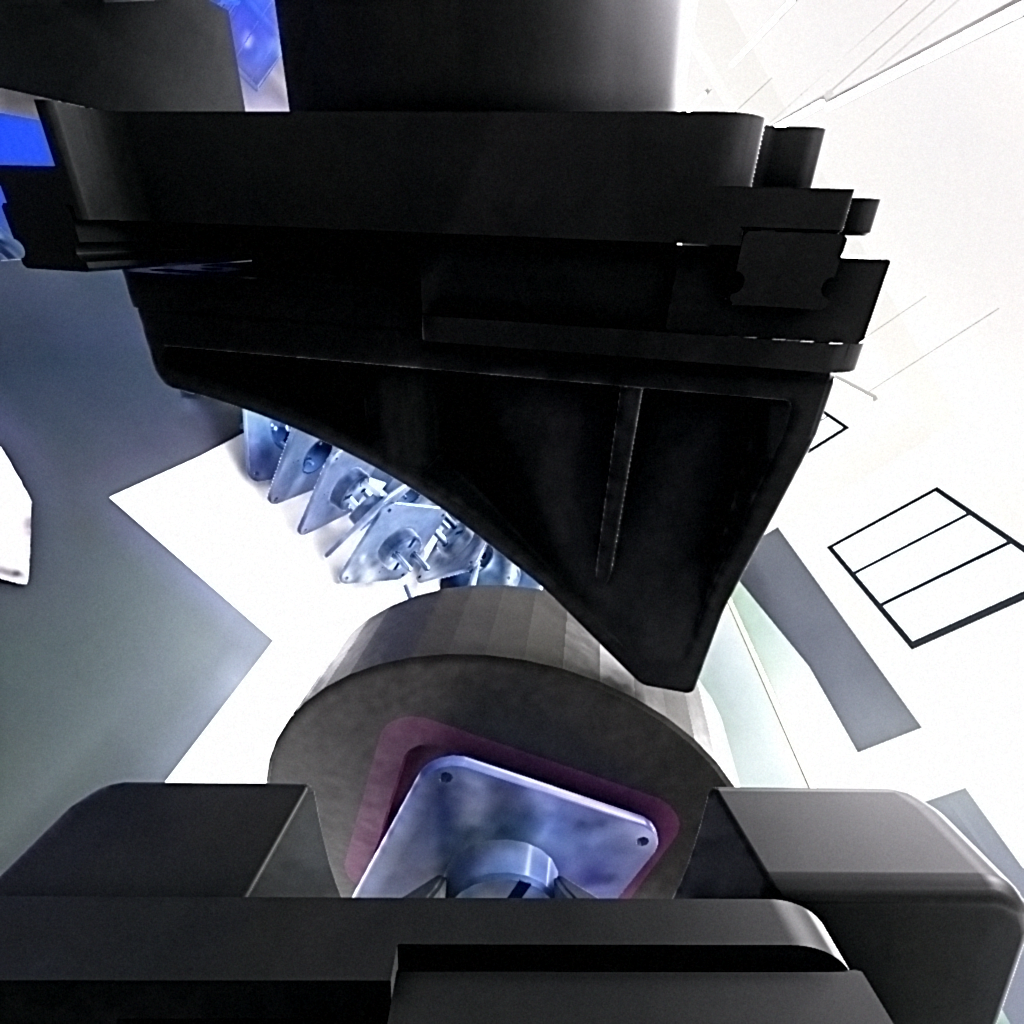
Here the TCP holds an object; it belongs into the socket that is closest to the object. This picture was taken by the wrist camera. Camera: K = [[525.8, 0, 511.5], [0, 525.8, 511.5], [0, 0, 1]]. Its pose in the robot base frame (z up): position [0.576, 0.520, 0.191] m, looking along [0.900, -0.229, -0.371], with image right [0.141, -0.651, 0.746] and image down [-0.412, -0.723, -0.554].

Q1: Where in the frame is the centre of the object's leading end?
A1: [501, 868]
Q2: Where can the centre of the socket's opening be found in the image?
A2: [496, 850]
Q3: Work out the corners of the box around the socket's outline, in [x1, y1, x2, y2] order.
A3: [366, 735, 653, 945]
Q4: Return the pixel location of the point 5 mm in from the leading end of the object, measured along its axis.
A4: [501, 887]
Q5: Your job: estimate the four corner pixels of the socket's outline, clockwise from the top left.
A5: [410, 735], [653, 818], [566, 945], [366, 876]
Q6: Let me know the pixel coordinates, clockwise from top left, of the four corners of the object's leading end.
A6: [434, 743], [668, 822], [553, 966], [343, 910]
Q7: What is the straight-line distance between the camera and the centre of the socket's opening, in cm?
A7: 18.3 cm
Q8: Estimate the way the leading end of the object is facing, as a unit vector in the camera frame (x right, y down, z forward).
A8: [-0.03, -0.36, 0.93]
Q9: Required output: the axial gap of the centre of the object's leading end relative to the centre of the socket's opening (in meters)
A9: 0.0098 m
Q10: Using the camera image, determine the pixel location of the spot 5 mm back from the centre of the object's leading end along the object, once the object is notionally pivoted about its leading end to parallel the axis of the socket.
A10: [497, 887]
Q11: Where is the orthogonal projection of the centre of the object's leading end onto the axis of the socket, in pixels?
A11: [490, 885]
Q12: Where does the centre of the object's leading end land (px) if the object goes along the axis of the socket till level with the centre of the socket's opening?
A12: [506, 832]
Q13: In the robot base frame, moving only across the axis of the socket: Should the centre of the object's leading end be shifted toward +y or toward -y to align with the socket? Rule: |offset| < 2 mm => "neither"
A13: -y
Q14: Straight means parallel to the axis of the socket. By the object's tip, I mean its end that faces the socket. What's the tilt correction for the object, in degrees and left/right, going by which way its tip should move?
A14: 9.2° right
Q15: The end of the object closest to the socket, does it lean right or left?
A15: It leans left.
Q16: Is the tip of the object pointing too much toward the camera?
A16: No
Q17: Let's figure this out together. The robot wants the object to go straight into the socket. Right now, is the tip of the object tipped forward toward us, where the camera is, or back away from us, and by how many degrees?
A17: Back away from us, 4.5 degrees.
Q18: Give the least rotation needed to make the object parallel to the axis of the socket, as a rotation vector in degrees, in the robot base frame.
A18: [0, -9, -4]
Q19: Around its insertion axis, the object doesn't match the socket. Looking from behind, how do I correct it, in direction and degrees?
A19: Counter-clockwise by 8.0°
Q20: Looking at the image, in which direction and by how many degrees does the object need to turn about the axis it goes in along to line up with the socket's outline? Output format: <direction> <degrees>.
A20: counterclockwise 8.0
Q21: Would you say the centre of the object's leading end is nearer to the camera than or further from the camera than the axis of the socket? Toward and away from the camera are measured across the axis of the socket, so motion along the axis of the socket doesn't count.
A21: Nearer
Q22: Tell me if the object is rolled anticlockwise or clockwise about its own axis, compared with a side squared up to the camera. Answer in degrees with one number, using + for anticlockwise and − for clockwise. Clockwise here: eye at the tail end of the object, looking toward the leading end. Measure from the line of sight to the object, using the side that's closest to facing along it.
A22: -25.3
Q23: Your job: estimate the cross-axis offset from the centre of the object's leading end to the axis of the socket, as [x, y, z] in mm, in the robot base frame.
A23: [0.0, -4.4, -7.9]
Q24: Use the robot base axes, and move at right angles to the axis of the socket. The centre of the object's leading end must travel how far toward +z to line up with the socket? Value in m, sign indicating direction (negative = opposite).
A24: -0.0079
